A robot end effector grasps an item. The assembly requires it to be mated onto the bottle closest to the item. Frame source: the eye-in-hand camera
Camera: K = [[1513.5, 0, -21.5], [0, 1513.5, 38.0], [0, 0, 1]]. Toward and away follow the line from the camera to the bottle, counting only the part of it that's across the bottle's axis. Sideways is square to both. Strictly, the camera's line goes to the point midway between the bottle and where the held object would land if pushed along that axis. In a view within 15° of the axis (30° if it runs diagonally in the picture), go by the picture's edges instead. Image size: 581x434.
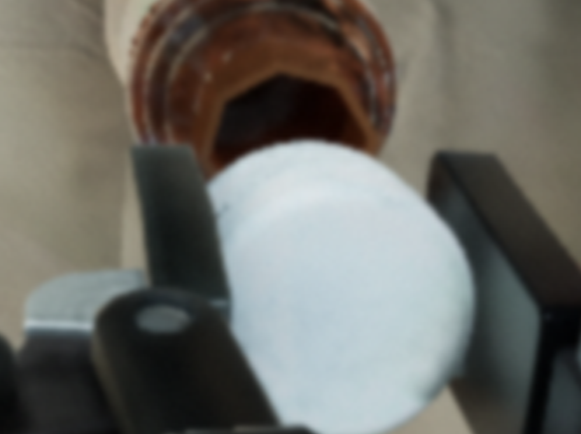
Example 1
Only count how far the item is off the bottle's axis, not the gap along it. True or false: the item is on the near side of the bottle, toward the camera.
False

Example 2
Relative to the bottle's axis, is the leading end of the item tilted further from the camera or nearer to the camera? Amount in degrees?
Further, 2 degrees

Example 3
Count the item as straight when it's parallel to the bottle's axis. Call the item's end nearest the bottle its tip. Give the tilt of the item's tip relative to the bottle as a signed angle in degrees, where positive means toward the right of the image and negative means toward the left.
-5°

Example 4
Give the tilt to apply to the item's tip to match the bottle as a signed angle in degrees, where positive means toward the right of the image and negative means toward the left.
+5°

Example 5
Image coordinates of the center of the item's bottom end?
[302, 267]

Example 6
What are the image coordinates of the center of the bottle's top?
[287, 148]

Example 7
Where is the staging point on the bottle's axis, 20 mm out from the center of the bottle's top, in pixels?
[307, 189]

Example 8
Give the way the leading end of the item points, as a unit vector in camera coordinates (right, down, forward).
[0.01, -0.12, 0.99]

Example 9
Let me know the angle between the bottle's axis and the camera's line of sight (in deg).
16 degrees

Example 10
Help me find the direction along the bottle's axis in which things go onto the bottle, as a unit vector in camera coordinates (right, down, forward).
[0.08, -0.19, 0.98]

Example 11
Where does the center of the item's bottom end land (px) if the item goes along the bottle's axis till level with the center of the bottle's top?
[269, 180]
